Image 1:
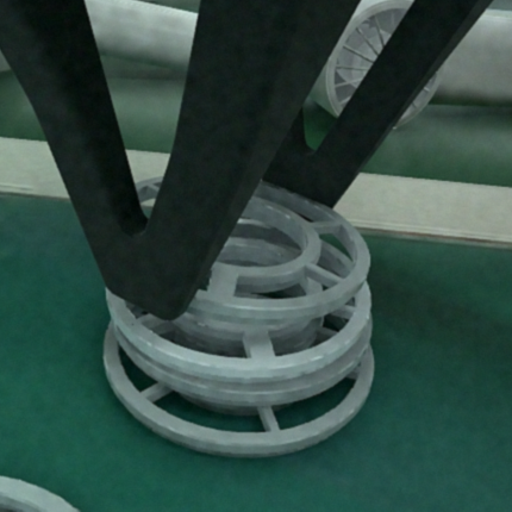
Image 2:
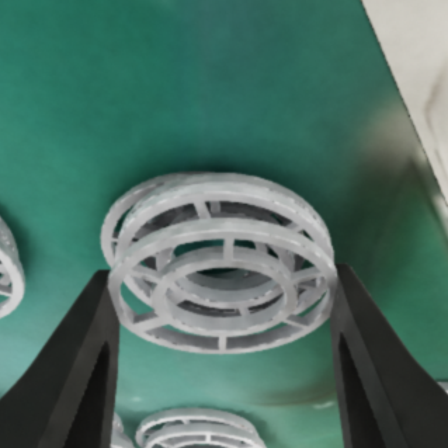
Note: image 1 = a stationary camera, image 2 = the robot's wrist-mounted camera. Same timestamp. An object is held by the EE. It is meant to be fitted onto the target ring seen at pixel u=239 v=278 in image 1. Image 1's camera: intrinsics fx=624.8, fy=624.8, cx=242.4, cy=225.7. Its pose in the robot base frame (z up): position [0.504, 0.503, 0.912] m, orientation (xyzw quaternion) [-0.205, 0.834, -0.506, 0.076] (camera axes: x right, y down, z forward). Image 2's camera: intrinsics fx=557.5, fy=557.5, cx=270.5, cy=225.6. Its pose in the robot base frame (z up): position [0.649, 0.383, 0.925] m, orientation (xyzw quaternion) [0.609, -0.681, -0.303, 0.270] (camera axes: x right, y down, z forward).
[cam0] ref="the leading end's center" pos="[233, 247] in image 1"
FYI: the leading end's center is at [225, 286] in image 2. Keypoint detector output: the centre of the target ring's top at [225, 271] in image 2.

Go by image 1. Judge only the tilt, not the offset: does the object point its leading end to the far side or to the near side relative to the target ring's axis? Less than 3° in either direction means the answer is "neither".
neither
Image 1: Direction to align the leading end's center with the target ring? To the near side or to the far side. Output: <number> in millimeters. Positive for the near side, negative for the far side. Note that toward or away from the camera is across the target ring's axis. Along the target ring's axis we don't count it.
+1.5
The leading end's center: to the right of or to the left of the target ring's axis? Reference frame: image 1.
Left
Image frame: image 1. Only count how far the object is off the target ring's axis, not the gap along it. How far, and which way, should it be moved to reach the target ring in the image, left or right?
1.8 mm right
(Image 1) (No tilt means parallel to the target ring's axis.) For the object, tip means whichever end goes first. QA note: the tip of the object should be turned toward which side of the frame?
Right
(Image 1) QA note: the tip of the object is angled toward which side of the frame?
Left
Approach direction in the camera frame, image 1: [-0.08, 0.88, 0.48]
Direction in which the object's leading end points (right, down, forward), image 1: [-0.16, 0.87, 0.46]
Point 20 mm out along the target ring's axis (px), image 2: [220, 344]
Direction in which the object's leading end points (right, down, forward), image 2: [-0.05, -0.78, 0.62]
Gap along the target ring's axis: 6.0 mm
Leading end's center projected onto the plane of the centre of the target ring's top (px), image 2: [226, 265]
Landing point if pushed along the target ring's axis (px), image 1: [231, 273]
